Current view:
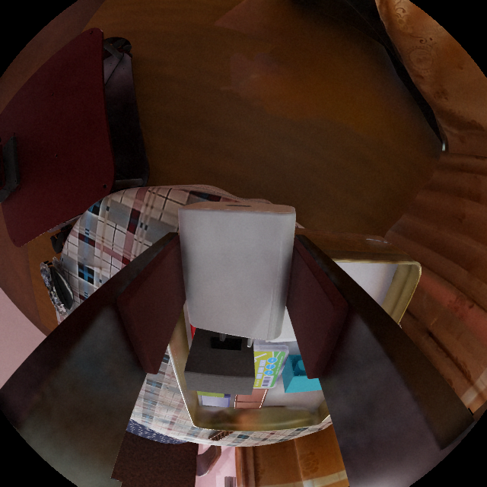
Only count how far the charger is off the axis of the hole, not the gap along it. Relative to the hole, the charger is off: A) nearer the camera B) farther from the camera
A
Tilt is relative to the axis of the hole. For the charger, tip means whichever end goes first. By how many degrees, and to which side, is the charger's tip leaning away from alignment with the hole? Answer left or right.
3 degrees, right
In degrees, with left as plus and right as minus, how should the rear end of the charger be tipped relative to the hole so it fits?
-3°
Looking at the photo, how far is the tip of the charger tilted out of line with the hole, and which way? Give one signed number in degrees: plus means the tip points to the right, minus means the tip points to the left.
3°
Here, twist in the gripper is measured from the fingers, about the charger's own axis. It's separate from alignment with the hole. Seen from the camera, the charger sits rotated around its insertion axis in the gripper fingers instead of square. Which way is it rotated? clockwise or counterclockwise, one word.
clockwise
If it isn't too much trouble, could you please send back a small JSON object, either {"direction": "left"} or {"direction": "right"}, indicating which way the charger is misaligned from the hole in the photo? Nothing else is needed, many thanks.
{"direction": "right"}
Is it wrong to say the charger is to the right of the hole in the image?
No
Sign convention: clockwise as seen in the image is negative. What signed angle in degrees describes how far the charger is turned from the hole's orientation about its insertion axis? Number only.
-15
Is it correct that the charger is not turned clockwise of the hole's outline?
No
